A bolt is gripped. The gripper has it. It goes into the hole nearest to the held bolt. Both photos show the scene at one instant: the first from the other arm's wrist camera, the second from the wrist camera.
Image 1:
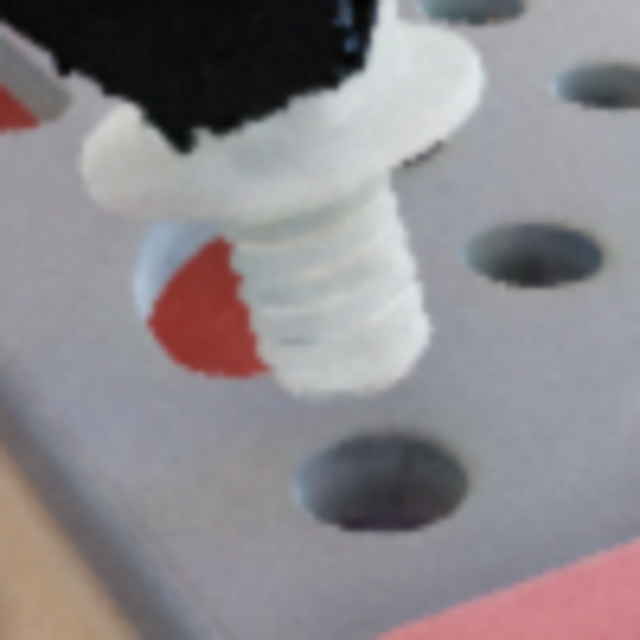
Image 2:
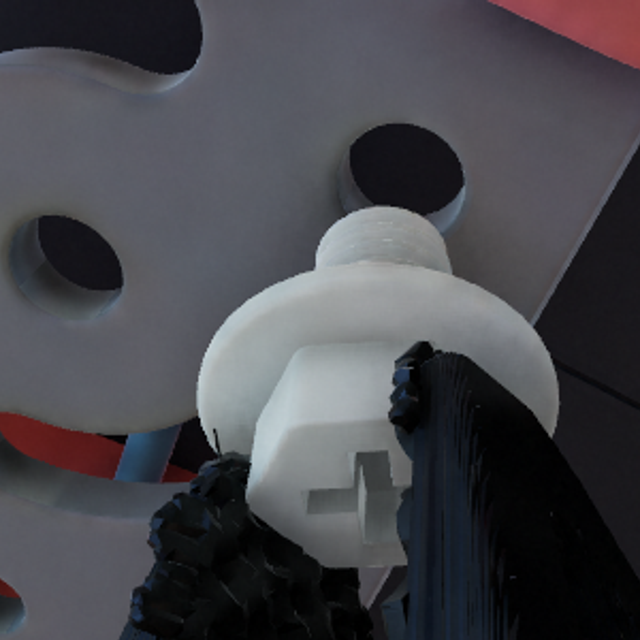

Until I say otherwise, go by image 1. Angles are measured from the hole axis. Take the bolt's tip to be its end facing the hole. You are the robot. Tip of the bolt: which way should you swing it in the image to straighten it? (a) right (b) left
b

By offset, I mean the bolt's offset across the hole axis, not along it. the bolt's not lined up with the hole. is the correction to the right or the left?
to the right

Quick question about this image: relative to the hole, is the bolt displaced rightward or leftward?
It's displaced leftward.

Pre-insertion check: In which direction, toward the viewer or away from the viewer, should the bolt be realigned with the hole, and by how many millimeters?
Toward the viewer, 2.5 mm

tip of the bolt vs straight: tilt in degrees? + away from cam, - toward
-2°

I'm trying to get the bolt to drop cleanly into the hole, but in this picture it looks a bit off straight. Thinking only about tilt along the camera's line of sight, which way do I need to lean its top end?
Toward the camera
